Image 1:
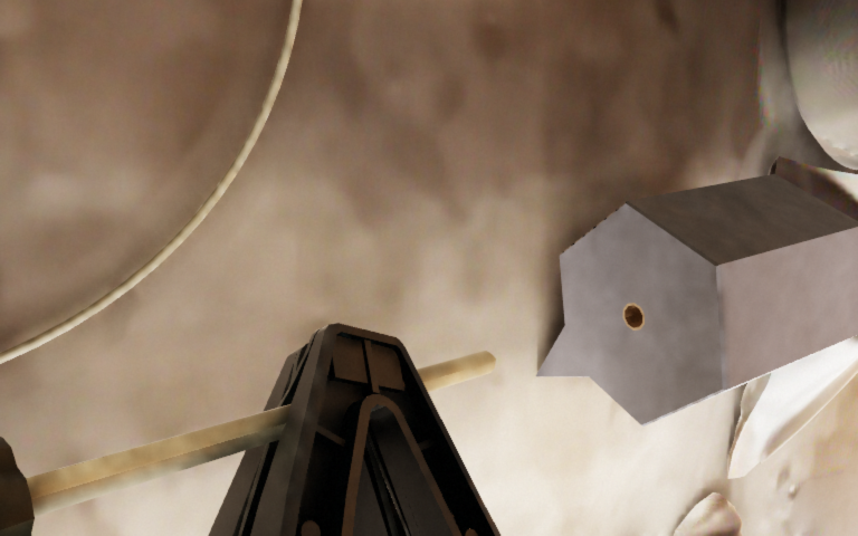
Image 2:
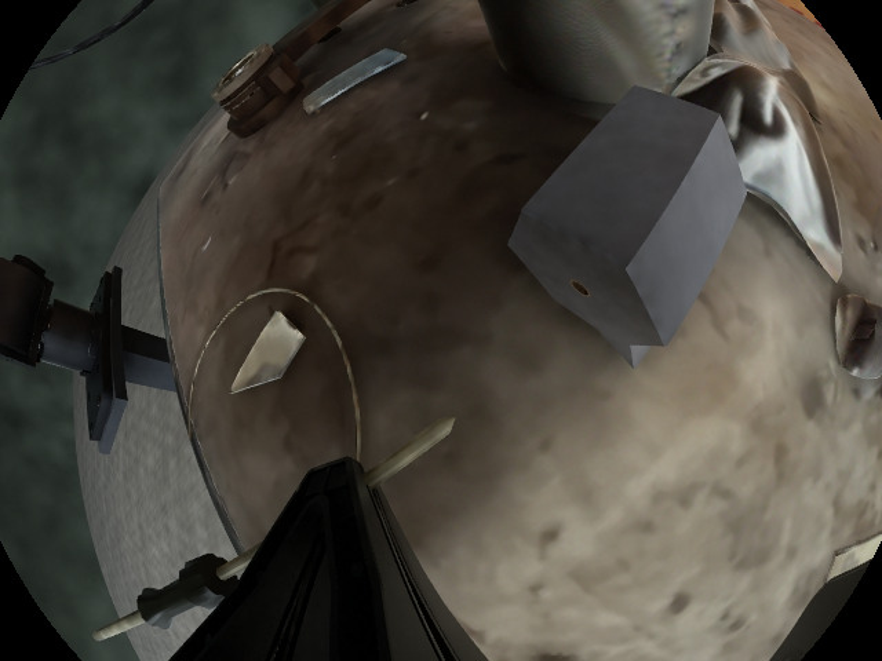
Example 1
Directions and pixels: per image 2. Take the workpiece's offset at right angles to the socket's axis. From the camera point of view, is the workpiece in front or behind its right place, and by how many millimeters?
In front, 3.1 mm
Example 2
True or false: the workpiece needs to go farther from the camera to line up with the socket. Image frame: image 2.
True
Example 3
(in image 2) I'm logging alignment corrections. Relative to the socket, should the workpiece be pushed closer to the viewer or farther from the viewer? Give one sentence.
It should be pushed farther from the viewer.
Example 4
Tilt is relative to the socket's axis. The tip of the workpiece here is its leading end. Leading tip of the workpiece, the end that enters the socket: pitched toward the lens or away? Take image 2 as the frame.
Away
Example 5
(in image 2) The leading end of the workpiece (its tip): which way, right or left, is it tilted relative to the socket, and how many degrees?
Right, 10°
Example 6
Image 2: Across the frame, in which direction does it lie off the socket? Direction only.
left
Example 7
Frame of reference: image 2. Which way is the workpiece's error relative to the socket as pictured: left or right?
Left
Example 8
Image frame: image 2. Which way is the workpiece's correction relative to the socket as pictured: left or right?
Right
